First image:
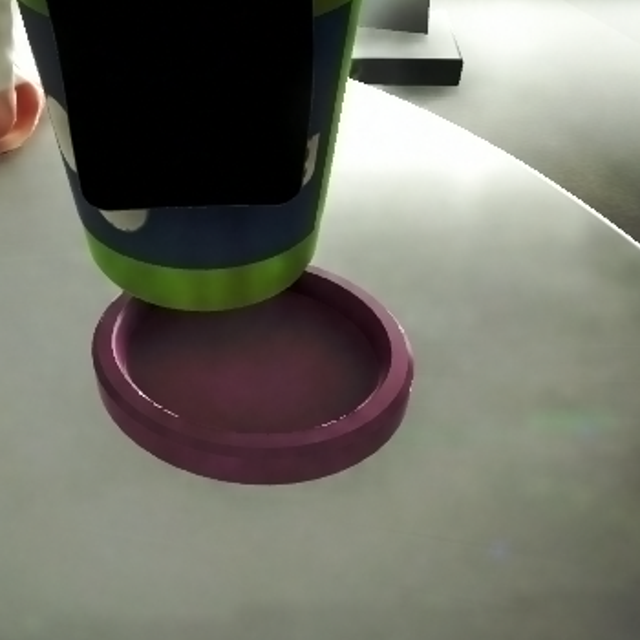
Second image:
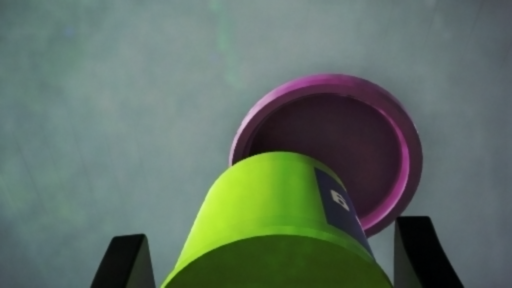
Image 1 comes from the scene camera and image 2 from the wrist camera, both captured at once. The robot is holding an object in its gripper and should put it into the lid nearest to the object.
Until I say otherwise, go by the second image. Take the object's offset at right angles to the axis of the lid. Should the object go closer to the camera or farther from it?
Closer
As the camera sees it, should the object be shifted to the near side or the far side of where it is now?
the near side
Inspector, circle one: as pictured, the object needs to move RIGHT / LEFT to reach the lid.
Right
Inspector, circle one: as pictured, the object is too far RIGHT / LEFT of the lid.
Left
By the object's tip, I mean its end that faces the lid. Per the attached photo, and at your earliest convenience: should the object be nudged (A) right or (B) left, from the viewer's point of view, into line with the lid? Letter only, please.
A
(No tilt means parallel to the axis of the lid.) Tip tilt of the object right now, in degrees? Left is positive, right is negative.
+6.0°
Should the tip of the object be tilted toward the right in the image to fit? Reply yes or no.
yes
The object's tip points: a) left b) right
a
